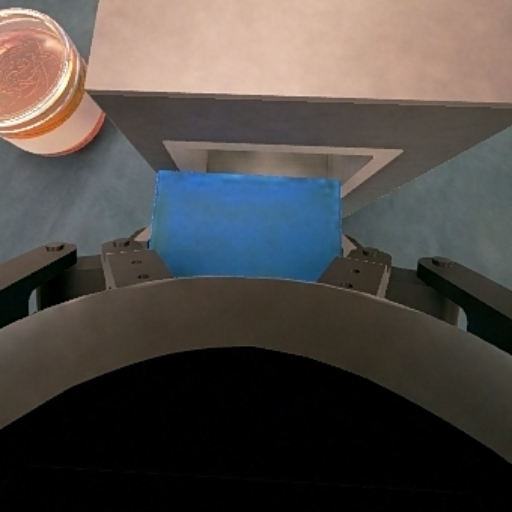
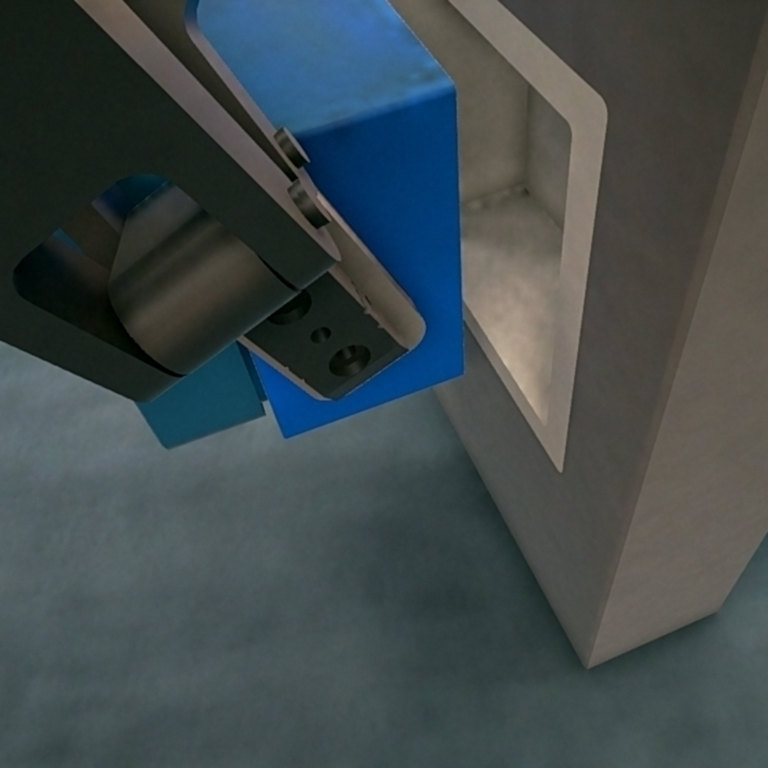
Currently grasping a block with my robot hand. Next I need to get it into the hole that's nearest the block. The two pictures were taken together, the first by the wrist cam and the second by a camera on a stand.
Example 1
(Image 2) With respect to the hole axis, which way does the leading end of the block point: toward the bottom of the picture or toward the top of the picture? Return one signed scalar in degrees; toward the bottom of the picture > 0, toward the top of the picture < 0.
1
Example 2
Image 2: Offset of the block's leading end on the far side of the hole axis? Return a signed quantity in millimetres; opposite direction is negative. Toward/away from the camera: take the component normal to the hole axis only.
6
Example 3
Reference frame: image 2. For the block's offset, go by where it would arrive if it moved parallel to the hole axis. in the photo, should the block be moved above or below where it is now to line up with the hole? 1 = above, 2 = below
2
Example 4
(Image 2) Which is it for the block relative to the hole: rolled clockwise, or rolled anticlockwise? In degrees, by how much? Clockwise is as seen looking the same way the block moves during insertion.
clockwise, 1 degree
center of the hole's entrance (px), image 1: (271, 177)
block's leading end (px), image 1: (246, 195)
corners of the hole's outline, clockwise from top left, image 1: (185, 148), (376, 155), (329, 196), (204, 191)
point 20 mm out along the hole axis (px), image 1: (270, 222)
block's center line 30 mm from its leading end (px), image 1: (242, 268)
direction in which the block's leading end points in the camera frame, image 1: [0.06, -0.96, 0.26]
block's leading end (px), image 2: (394, 155)
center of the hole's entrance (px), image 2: (467, 192)
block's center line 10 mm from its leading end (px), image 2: (343, 171)
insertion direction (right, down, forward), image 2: [0.93, -0.35, 0.12]
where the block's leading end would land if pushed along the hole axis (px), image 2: (442, 139)
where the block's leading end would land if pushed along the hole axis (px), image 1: (247, 173)
